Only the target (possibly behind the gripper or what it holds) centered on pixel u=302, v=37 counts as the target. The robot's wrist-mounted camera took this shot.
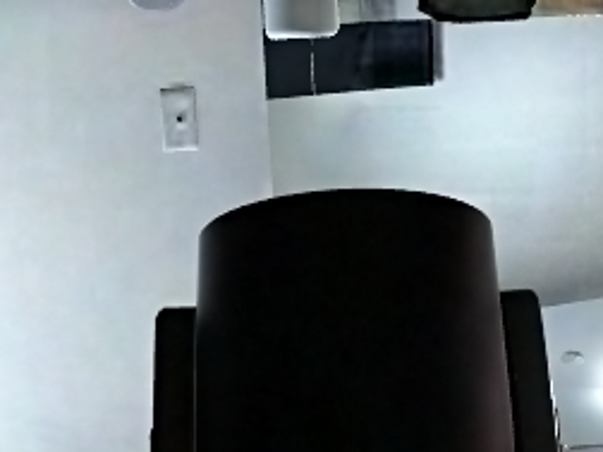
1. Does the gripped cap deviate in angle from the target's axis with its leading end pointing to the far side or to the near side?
Far side
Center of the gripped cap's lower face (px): [345, 243]
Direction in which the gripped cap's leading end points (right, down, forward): [-0.02, -0.87, 0.49]
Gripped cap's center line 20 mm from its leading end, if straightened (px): [350, 346]
